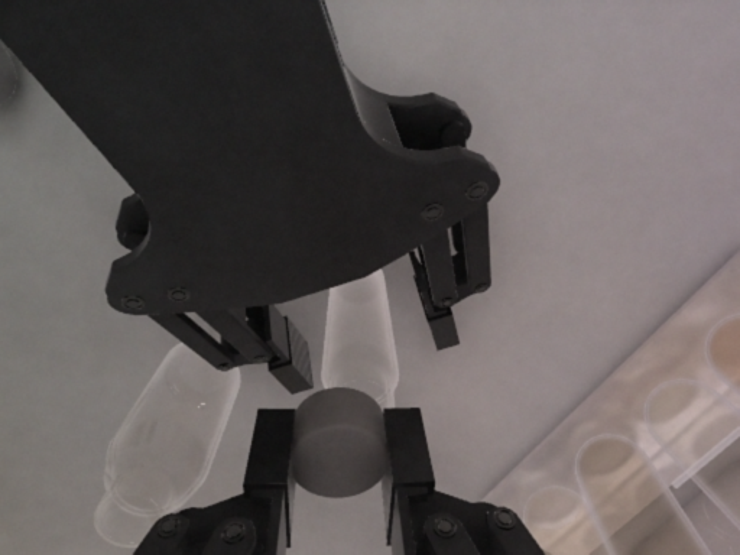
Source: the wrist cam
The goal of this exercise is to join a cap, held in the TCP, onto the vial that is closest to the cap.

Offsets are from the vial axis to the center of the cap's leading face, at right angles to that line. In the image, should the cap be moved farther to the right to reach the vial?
Yes
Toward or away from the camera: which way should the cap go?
Away from the camera
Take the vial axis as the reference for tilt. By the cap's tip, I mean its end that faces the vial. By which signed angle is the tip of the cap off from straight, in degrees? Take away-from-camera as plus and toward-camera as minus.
-4°
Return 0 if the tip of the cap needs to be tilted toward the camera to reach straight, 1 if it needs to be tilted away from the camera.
1
